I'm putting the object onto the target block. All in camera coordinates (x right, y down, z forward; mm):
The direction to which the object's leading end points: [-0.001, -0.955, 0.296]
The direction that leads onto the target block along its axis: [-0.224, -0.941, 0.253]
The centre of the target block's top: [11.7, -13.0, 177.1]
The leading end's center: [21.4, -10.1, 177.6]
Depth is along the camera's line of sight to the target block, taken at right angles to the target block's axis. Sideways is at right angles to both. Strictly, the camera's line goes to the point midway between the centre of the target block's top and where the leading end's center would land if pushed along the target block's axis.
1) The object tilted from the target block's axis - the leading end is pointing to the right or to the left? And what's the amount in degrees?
12° right
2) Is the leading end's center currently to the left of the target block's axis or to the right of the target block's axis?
right
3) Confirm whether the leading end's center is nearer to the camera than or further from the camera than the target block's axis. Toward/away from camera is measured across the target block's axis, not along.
further
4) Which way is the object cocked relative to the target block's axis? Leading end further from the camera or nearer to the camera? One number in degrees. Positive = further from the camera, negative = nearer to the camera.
+4
